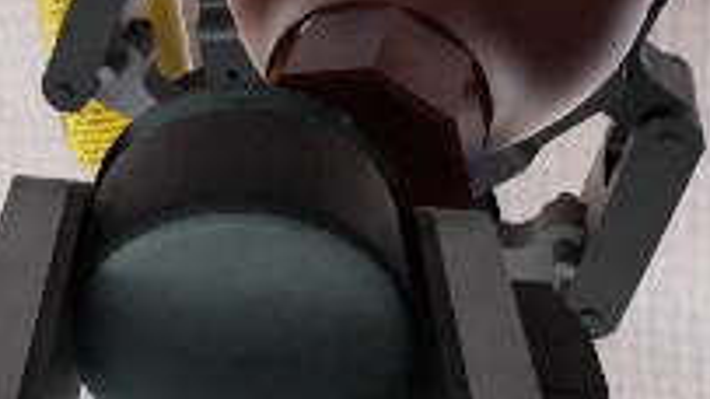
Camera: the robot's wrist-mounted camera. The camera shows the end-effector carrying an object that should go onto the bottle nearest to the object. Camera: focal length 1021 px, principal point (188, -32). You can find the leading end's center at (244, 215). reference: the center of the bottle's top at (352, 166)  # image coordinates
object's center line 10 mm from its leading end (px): (242, 287)
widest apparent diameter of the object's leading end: 308 px
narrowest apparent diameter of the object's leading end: 249 px
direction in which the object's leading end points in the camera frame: [0.06, -0.41, 0.91]
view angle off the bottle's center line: 39°
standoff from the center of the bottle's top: 8.0 mm
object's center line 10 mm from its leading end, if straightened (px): (212, 288)
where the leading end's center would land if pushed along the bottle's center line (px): (265, 165)
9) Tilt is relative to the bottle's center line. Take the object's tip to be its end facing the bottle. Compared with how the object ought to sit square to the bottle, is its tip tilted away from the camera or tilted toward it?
Away from the camera
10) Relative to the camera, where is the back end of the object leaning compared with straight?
Toward the camera
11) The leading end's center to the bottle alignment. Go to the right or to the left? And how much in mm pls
8.2 mm right
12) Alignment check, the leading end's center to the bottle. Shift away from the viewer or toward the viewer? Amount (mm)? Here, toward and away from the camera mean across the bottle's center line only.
4.1 mm toward
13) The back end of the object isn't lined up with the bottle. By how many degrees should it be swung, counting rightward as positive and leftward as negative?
-14°
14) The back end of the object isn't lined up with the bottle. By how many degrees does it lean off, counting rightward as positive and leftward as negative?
+14°
